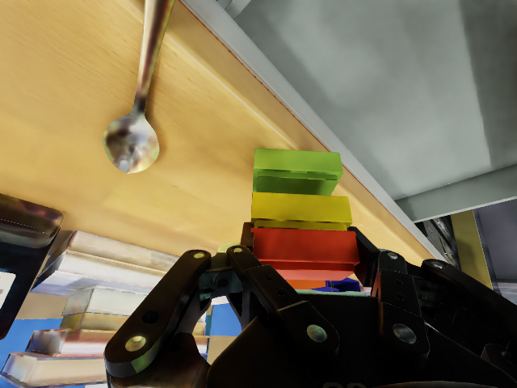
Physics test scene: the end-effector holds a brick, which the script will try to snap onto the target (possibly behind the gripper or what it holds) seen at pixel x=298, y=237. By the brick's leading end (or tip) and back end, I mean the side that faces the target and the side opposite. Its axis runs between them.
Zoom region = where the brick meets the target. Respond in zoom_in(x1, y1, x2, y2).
zoom_in(230, 170, 430, 370)
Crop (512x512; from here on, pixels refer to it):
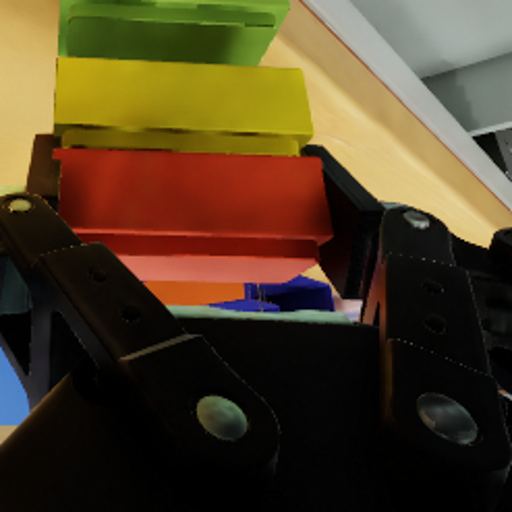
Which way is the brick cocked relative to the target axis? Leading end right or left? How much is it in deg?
left, 1°
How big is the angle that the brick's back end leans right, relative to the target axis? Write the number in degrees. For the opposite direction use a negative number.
1
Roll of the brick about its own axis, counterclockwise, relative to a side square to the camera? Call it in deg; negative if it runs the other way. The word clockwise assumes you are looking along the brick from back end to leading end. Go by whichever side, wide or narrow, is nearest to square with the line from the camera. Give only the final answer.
-12
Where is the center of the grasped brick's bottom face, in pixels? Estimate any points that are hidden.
(175, 175)
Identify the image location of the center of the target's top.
(174, 171)
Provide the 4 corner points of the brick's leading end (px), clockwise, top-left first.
(53, 147), (321, 156), (277, 198), (50, 191)
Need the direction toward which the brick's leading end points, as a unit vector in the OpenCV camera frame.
[0.02, -0.86, 0.51]
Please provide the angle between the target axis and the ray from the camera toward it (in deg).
69°
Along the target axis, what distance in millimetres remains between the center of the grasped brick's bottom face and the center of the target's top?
1 mm
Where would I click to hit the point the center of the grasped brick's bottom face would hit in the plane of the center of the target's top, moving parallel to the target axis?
(175, 171)
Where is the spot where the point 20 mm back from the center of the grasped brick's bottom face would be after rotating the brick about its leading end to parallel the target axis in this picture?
(180, 253)
